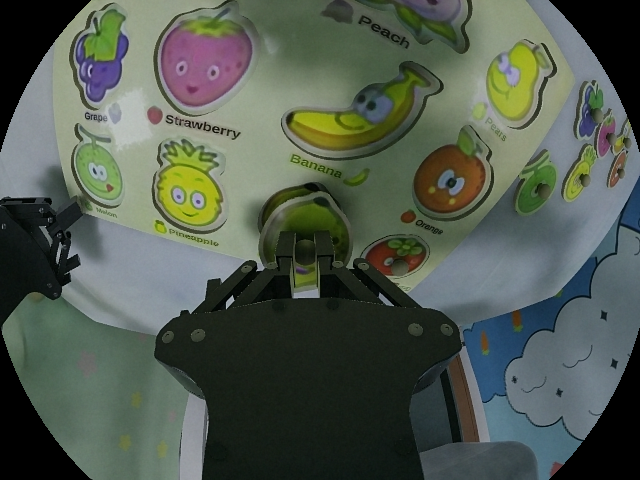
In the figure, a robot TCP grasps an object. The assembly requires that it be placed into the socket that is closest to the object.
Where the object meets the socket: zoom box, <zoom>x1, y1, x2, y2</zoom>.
<zoom>210, 110, 410, 310</zoom>
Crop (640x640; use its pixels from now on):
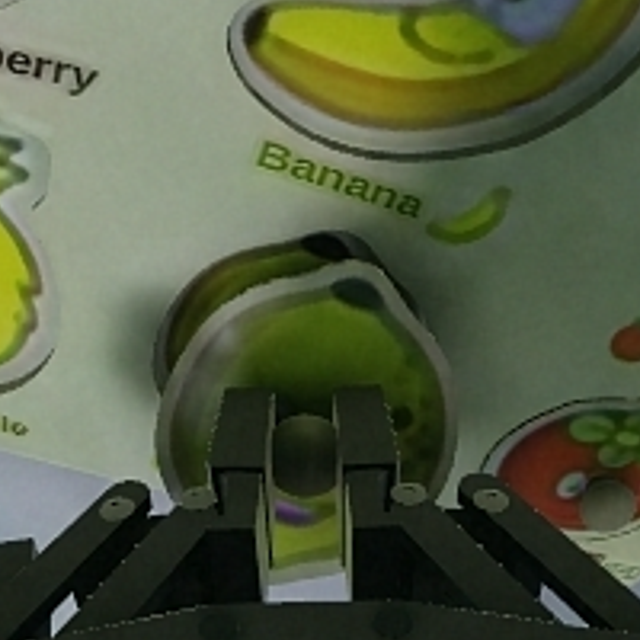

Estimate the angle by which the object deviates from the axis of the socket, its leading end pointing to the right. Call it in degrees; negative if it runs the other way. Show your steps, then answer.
Leading end at (307, 431)
10 mm back along its center line: (307, 454)
If it were straight, that would be at (307, 477)
The difference has a component of 0.6 px to the left
At about 6.54 px/mm, that's 0.6 / 6.54 = 0.1 mm
Its back end leans asin(0.1 / 10) = 1° that way, so its leading end points to the right
Final answer: 1

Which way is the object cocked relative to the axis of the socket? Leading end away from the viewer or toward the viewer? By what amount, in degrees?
Away, 25°

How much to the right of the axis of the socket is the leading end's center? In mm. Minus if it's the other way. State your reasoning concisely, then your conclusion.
Leading end at (307, 431), socket at (291, 368)
Gap along the axis ≈ 16.3 mm
Pushed straight in, it lands at (307, 366)
Its miss has a component of 16.0 px to the right
Scale that way ≈ 5.54 px/mm
Offset = 16.0 / 5.54 = 2.9 mm
Final answer: 2.9

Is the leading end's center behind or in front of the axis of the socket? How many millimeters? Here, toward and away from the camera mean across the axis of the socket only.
In front, 0.7 mm
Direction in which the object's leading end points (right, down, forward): [-0.06, -0.33, 0.94]
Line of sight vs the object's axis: 20°
